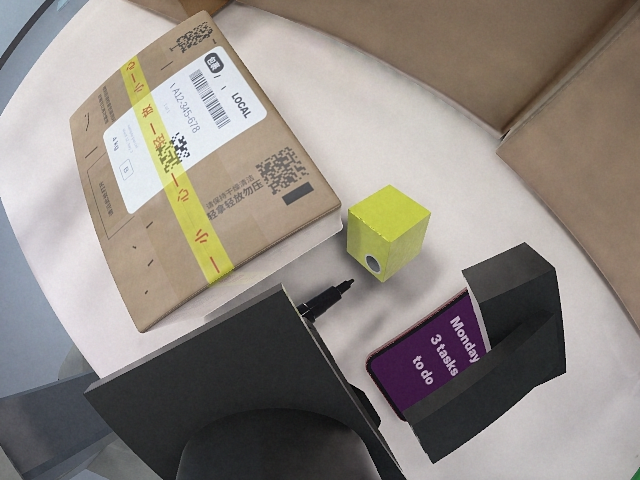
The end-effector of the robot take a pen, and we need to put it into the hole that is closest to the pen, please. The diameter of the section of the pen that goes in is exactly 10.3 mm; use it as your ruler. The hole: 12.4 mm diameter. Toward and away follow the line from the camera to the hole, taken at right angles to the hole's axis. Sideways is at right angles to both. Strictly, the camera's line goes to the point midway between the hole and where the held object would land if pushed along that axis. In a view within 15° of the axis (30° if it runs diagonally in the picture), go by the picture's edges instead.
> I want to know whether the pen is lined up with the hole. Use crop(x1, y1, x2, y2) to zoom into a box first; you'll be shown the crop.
crop(310, 240, 410, 340)
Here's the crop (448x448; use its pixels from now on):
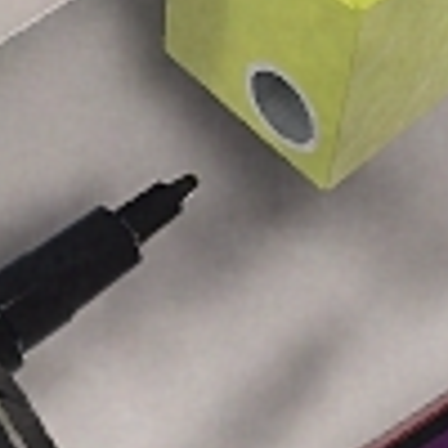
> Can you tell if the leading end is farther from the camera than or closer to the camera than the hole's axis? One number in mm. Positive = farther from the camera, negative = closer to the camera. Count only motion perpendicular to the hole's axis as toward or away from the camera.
4
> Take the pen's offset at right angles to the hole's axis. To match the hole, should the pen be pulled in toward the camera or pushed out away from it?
Pulled in
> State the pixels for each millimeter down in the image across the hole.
7.0
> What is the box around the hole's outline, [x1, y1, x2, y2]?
[251, 70, 312, 144]
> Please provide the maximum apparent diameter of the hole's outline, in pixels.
86 px
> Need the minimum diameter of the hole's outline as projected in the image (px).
41 px
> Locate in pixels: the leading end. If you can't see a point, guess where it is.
x=198, y=175
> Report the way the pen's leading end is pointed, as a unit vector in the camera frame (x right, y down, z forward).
[0.78, -0.50, 0.38]
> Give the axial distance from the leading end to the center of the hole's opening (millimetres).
15 mm
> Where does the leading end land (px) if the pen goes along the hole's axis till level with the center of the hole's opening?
x=274, y=119
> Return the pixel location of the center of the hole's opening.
x=281, y=107
